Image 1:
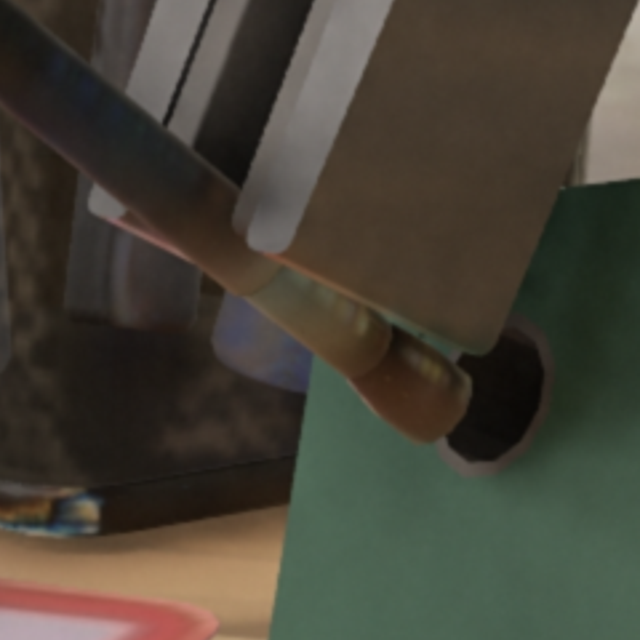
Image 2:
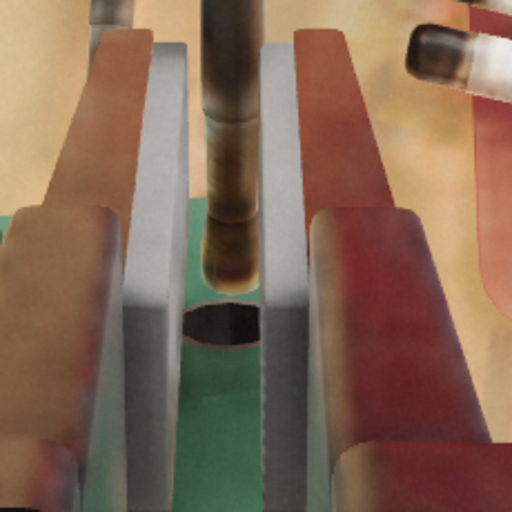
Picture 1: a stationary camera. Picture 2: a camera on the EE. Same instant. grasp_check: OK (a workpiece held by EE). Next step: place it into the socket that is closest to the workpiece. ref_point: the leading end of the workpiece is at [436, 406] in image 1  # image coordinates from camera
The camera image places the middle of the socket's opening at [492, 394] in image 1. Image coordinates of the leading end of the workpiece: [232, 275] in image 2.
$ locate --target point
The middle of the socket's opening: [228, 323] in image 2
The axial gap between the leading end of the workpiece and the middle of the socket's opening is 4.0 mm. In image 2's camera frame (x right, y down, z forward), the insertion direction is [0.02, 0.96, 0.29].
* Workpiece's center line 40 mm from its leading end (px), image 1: [43, 83]
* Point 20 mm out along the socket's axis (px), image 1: [277, 310]
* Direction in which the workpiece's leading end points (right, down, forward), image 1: [0.61, 0.53, 0.59]
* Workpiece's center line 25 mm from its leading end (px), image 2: [233, 47]
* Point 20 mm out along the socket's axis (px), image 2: [224, 121]
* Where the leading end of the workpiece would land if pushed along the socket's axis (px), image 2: [233, 314]
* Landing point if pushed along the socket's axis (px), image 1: [478, 422]
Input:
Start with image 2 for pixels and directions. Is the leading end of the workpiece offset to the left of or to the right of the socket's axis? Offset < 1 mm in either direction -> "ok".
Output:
ok
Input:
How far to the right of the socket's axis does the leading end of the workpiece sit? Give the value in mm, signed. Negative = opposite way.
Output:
+0.5
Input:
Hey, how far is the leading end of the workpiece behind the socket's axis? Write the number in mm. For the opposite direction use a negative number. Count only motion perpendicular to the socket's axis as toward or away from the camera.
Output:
+2.0
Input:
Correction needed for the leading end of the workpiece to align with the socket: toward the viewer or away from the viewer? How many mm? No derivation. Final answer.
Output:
Toward, 2.0 mm
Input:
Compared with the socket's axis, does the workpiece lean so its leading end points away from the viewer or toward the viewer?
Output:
Away
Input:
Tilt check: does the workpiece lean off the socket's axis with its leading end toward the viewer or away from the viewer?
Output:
Away
